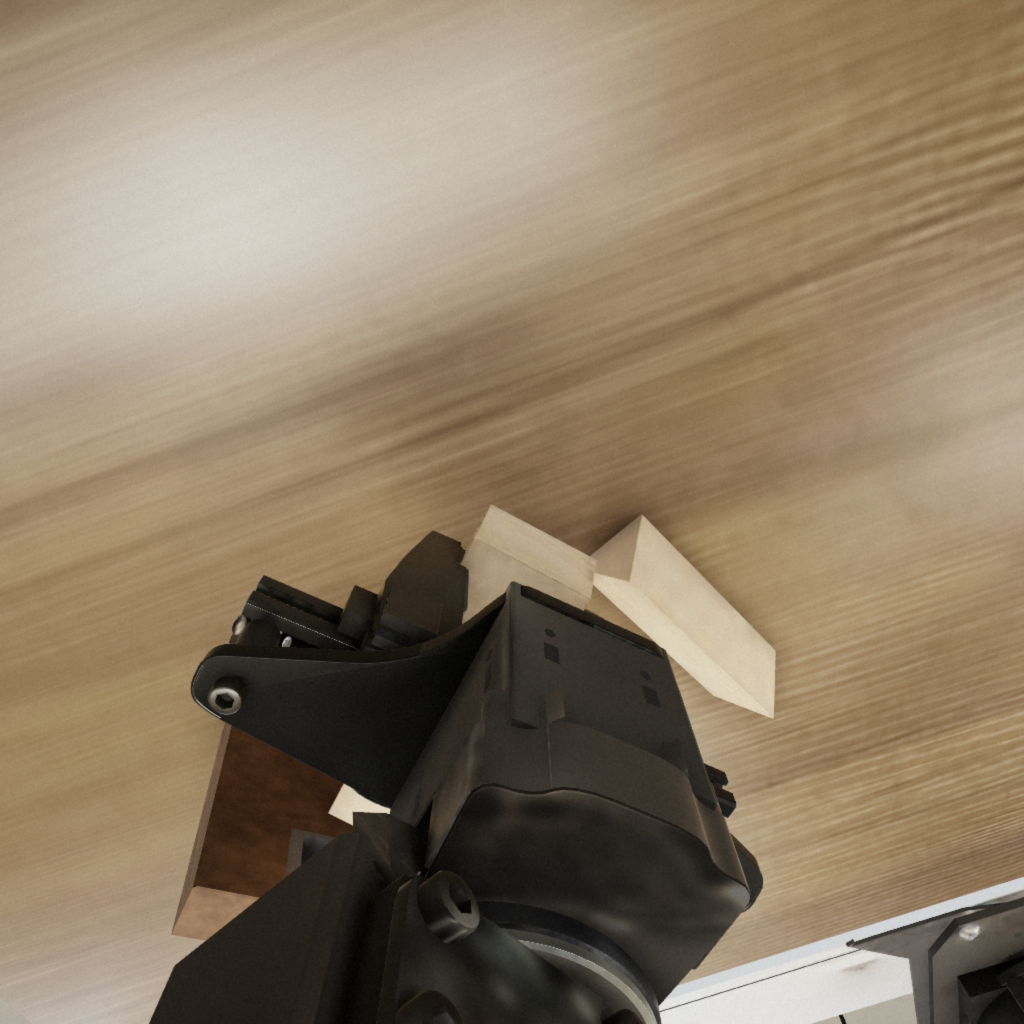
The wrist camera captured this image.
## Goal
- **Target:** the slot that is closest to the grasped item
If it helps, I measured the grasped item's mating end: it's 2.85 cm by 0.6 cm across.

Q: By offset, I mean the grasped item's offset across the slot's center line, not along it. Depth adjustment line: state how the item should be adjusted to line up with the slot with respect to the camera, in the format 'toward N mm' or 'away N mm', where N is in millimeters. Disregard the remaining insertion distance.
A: away 3 mm

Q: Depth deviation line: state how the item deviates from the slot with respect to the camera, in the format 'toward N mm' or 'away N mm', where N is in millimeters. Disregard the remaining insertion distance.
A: toward 3 mm

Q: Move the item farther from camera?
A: Yes

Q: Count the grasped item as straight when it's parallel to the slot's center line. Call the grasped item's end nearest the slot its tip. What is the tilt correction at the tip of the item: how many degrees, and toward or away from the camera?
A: 3° away from the camera

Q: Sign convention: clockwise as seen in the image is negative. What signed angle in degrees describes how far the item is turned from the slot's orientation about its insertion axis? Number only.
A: -18

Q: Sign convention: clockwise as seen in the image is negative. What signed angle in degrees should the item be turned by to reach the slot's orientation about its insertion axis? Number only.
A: 18
